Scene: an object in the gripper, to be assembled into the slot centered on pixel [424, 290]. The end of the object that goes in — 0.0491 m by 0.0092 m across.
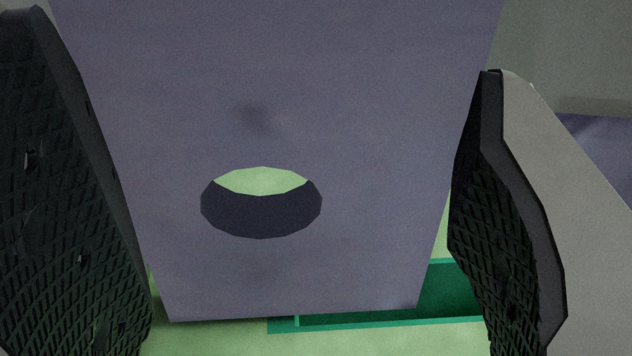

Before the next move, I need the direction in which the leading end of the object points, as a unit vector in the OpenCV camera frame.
[0.02, 0.62, 0.79]

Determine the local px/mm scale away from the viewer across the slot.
4.0

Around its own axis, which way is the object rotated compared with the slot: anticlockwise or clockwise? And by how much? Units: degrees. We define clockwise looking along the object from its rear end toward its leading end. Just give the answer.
0 degrees

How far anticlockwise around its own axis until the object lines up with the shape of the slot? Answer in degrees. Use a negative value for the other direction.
0

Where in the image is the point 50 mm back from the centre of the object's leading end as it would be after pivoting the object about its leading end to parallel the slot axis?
(269, 95)

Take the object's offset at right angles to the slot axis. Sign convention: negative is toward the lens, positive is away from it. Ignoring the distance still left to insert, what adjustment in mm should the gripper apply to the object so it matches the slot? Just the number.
3.8

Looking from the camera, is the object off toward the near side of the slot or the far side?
Near side

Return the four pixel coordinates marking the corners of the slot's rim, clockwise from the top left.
(293, 272), (544, 256), (564, 310), (294, 326)

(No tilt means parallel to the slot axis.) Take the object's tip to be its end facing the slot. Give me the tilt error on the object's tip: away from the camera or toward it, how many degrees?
Away from the camera, 7°

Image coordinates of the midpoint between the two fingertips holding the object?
(284, 89)

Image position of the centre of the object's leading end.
(292, 294)

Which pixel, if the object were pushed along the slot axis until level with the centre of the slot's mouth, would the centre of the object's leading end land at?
(293, 304)

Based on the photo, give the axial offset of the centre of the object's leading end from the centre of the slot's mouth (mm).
3.4 mm
